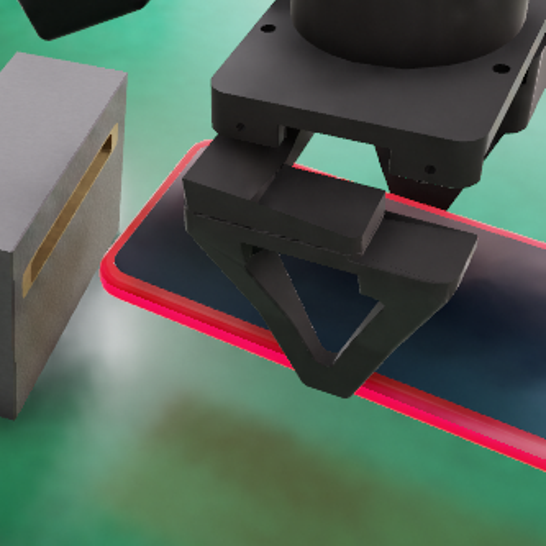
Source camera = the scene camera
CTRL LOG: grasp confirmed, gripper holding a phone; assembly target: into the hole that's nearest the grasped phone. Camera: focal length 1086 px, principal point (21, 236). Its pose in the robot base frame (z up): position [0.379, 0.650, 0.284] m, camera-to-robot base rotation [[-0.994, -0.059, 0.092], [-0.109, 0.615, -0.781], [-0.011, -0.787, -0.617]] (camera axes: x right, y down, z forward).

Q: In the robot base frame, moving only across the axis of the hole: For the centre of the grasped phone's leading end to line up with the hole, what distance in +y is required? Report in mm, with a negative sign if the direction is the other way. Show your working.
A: Move down in the image ≈ 4.5 mm, along [0.17, 0.59, -0.79]
Move away from the camera ≈ 3.6 mm, along [-0.22, -0.76, -0.61]
y: 4.5 × 0.59 + 3.6 × -0.76 = -0.1 mm
Answer: -0.1

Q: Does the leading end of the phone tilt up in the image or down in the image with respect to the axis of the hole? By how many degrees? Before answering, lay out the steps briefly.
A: Leading end at (148, 205)
50 mm back along its center line: (285, 254)
If it were straight, that would be at (293, 237)
The difference has a component of 18.0 px down in the image
At about 3.05 px/mm, that's 18.0 / 3.05 = 5.9 mm
Its rear end leans asin(5.9 / 50) = 7° that way, so its leading end points up in the image
Answer: up, 7°

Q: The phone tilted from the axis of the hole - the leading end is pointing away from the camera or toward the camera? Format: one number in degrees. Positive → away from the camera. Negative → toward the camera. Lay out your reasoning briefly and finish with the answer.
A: If it were straight, the phone would be seen about 79° from end-on
It's seen about 71° from end-on
Its rear end leans 79 - 71 = 8° toward the camera, so its leading end points away from the camera
Answer: 8

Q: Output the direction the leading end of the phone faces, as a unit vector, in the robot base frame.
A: [0.90, -0.44, 0.01]

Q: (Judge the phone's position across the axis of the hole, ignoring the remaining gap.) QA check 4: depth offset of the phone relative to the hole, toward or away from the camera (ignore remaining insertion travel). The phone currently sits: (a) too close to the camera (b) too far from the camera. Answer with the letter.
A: a

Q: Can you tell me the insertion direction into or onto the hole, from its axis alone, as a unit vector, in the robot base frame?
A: [0.96, -0.27, 0.00]

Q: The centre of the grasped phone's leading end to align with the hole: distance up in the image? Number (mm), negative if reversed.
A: -4.5

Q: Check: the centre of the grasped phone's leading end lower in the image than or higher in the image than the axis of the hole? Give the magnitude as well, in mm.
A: higher, 4.5 mm

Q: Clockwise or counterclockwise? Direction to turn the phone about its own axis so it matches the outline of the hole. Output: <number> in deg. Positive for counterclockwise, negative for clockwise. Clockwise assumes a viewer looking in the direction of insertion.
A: -6

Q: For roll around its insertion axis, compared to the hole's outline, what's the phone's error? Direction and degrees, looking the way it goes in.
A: Counterclockwise 6°

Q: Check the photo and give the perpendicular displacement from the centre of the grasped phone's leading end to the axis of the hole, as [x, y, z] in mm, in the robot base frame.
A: [0.0, -0.1, -5.8]
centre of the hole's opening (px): (74, 202)
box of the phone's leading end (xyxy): [95, 138, 195, 279]
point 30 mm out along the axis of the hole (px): (155, 220)
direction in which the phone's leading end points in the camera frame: [-0.84, -0.33, 0.42]
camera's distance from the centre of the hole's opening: 38.7 cm
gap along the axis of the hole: 26.9 mm
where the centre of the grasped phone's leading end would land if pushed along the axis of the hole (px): (74, 189)
